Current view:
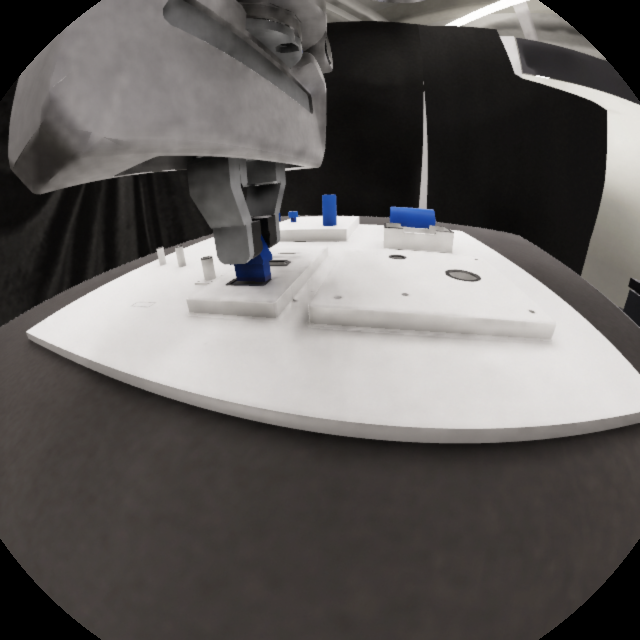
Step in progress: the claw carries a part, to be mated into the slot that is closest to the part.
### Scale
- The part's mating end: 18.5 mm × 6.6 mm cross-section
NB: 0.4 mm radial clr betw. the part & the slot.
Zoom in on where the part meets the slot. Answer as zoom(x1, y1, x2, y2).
zoom(190, 230, 290, 330)
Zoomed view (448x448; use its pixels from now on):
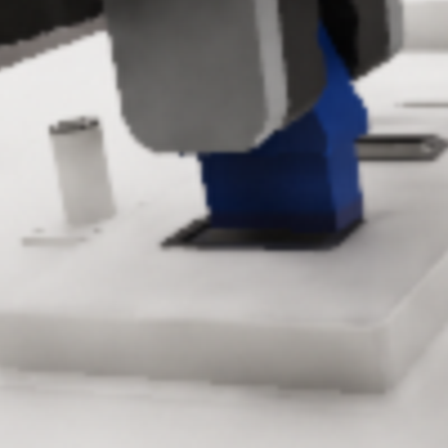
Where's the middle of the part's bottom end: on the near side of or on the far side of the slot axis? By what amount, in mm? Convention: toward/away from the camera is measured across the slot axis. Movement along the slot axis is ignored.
0.3 mm to the far side
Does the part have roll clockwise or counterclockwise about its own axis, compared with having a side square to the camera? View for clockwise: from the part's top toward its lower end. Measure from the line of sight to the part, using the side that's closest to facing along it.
clockwise
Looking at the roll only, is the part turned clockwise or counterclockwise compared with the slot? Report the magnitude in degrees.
6° clockwise
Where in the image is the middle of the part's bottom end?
x=286, y=220
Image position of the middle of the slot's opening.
x=260, y=232
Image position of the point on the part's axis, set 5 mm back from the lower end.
x=279, y=181
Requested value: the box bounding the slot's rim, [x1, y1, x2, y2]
[176, 221, 346, 244]
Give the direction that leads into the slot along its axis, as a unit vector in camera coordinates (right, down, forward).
[0.04, 0.89, 0.46]
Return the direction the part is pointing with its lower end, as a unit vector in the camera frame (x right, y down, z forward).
[0.08, 0.88, 0.46]
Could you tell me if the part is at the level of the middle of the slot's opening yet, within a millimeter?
yes
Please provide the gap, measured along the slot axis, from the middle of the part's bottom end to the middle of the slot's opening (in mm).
0.8
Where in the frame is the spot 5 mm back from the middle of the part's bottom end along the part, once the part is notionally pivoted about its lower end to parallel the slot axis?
x=281, y=181
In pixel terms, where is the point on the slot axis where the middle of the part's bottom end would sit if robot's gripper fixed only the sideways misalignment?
x=259, y=225
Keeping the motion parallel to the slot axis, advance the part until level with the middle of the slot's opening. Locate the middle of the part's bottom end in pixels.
x=287, y=227
